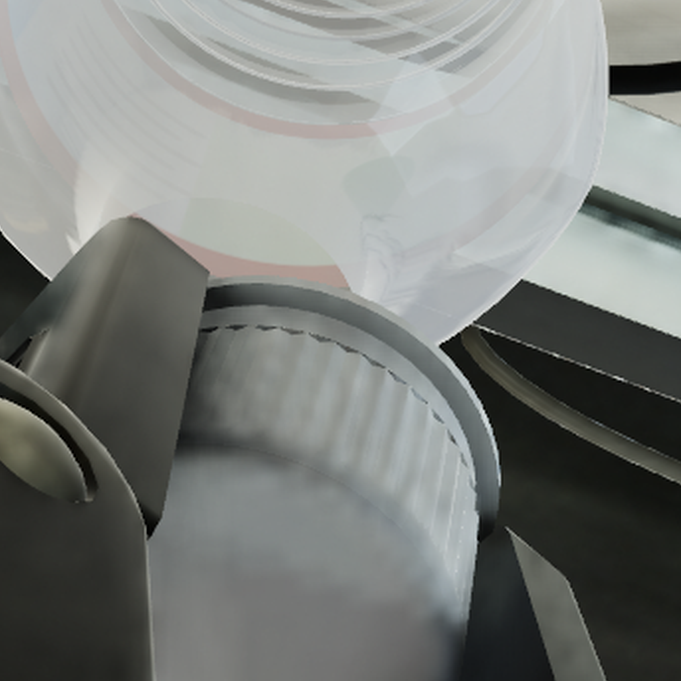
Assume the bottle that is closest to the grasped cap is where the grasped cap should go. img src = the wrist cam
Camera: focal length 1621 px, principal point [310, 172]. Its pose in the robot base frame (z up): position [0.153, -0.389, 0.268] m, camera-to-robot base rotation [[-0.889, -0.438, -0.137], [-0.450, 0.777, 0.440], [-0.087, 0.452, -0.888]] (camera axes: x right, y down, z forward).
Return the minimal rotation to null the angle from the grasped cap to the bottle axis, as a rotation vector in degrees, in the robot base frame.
[0, -5, 0]
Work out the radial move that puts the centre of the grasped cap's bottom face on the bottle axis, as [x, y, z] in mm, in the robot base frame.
[5.2, 6.1, 0.0]
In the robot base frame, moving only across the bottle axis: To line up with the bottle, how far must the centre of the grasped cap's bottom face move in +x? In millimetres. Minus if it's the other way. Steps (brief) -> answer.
Move right ≈ -6.6 mm, along [-0.96, -0.27, 0.00]
Move away from the camera ≈ 4.4 mm, along [-0.27, 0.96, 0.00]
x: -6.6 × -0.96 + 4.4 × -0.27 = 5.1 mm
Answer: 5.1
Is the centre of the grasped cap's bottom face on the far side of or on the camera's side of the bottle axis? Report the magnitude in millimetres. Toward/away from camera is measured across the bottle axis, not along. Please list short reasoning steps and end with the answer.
Leading end at [282, 462], bottle at [233, 249]
Gap along the axis ≈ 32.1 mm
Pushed straight on, it lands at [323, 220]
Its miss has a component of 47.0 px towards the camera
Scale that way ≈ 10.65 px/mm
Offset = 47.0 / 10.65 = 4.4 mm
Answer: Camera's side, 4.4 mm
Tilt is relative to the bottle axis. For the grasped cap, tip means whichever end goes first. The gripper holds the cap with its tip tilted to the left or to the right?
The tip is tilted to the right.
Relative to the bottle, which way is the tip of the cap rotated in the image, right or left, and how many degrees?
Right, 5 degrees
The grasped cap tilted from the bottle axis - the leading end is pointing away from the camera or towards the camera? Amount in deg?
Away, 1°
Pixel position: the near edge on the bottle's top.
[259, 121]
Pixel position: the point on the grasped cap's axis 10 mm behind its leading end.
[250, 562]
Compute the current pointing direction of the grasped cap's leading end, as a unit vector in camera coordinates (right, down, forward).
[0.17, -0.42, 0.89]
